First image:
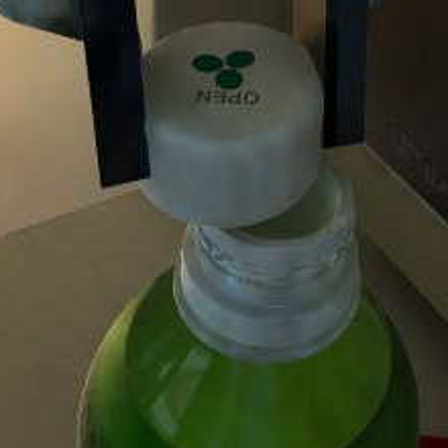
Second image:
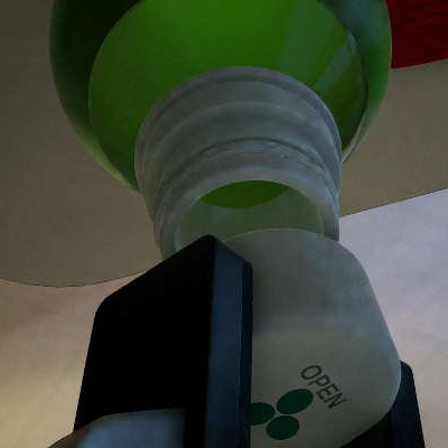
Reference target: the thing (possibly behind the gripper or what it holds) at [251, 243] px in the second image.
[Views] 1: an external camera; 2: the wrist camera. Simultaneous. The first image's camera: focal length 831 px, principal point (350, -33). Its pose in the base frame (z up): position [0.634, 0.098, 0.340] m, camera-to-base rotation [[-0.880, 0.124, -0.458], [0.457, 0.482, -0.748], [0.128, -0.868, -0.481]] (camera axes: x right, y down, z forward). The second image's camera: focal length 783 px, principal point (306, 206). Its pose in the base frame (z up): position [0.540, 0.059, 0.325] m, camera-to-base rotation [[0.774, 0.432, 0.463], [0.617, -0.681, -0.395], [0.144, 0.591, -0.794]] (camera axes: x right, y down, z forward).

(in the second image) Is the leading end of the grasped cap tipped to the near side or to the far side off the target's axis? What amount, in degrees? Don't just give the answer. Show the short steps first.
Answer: Leading end at (265, 307)
10 mm back along its center line: (278, 360)
If it were straight, that would be at (273, 360)
The difference has a component of 1.2 px to the far side
At about 5.2 px/mm, that's 1.2 / 5.2 = 0.2 mm
Its rear end leans asin(0.2 / 10) = 1° that way, so its leading end points to the near side
Answer: 1 deg to the near side
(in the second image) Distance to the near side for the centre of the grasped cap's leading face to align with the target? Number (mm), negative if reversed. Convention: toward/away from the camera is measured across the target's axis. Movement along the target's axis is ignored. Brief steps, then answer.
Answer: The second image: leading end at (265, 307), target at (251, 243)
The first image: leading end at (228, 158), target at (278, 190)
Let g be the gap along the axis, d the offset away from the second image's camera, and s the offset to the right in the second image
s ≈ 0.7 mm
In the second image it looks 9.2 mm out along the axis: 0.63 g + 0.77 d = 9.2
In the first image it looks -8.7 mm across the axis (right is positive): -0.94 d - 0.33 s = -8.7
Solving: g = 3.6 mm, d = 9.0 mm
Answer: 9.0
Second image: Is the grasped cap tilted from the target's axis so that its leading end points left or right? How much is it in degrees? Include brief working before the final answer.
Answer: Leading end at (265, 307)
10 mm back along its center line: (278, 360)
If it were straight, that would be at (273, 360)
The difference has a component of 5.3 px right
At about 7.65 px/mm, that's 5.3 / 7.65 = 0.7 mm
Its rear end leans asin(0.7 / 10) = 4° that way, so its leading end points left
Answer: 4 deg left
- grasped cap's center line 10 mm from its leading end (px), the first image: (228, 112)
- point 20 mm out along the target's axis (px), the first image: (289, 92)
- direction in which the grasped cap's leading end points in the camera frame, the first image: [-0.08, 0.84, 0.53]
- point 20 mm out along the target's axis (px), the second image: (266, 350)
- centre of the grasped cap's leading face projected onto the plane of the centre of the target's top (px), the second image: (262, 290)
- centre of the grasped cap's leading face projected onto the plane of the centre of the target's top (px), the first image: (226, 174)
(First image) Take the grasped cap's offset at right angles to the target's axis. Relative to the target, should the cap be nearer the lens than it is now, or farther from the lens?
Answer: Nearer
